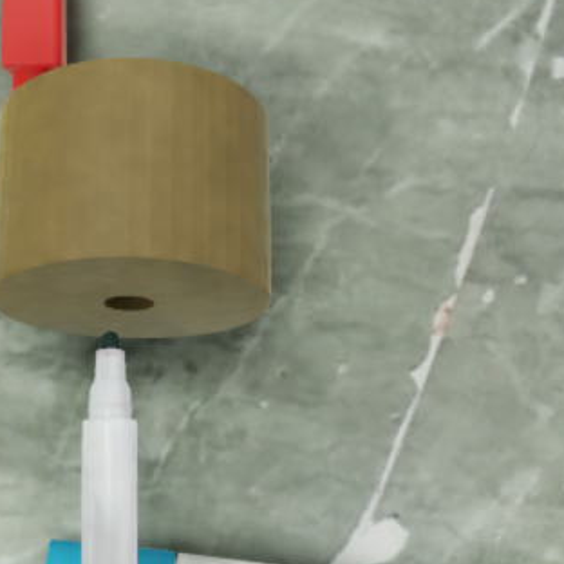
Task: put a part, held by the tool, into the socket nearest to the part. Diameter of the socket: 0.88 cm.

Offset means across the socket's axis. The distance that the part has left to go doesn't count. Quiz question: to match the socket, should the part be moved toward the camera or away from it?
Away from it
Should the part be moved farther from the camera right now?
Yes
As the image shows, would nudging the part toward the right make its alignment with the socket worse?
No
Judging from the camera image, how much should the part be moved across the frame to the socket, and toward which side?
3.1 mm toward the right
